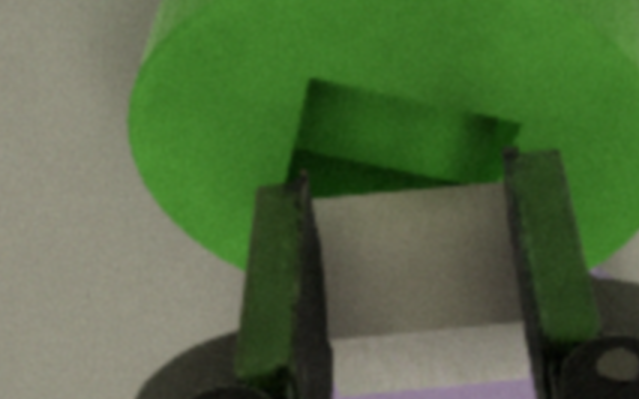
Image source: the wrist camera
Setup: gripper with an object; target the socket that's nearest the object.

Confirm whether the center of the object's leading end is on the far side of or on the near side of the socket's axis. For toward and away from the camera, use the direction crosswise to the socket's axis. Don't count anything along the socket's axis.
near side

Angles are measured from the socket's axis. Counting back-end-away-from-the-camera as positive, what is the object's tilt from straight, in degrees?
13 degrees

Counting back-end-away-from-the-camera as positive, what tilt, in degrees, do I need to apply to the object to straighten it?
-13 degrees

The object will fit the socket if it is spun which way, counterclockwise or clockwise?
clockwise

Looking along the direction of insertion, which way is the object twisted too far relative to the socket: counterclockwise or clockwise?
counterclockwise

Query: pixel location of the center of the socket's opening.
(395, 165)

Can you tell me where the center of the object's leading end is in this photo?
(415, 226)

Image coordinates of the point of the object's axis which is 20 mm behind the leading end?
(428, 359)

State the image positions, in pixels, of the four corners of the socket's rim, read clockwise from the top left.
(310, 77), (529, 125), (470, 242), (273, 202)

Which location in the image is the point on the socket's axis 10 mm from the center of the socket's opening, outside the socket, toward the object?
(391, 216)

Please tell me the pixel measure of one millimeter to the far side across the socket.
3.8

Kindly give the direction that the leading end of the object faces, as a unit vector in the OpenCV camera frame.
[-0.09, -0.79, 0.60]

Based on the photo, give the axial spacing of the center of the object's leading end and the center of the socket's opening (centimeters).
1.33 cm

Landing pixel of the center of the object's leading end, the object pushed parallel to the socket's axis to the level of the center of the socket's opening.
(419, 158)

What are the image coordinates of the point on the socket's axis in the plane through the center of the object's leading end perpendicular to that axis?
(389, 233)
